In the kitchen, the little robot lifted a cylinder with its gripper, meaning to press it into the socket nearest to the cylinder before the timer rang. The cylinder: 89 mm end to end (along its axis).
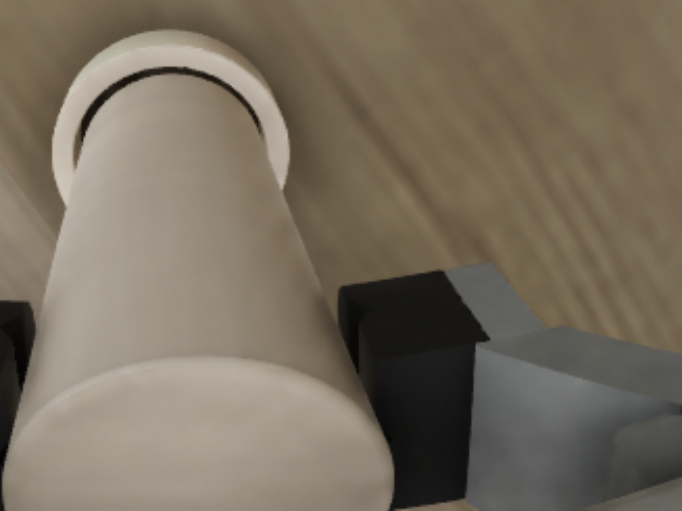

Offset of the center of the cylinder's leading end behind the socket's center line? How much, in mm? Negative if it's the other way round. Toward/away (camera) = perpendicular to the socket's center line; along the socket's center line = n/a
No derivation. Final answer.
-1.7

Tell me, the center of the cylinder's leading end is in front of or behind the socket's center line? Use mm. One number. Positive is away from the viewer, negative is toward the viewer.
-1.7

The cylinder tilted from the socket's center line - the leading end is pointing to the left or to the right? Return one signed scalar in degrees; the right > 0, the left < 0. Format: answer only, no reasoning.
-0.2

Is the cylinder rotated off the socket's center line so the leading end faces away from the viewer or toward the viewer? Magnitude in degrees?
toward, 0.8 degrees
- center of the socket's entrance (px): (170, 158)
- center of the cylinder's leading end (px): (171, 157)
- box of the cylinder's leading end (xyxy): [82, 72, 260, 236]
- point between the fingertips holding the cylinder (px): (188, 349)
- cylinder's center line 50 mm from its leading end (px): (179, 297)
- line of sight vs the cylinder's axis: 19.4 degrees
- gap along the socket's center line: 4.1 mm
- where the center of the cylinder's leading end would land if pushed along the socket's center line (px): (171, 149)
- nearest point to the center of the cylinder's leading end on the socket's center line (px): (170, 166)
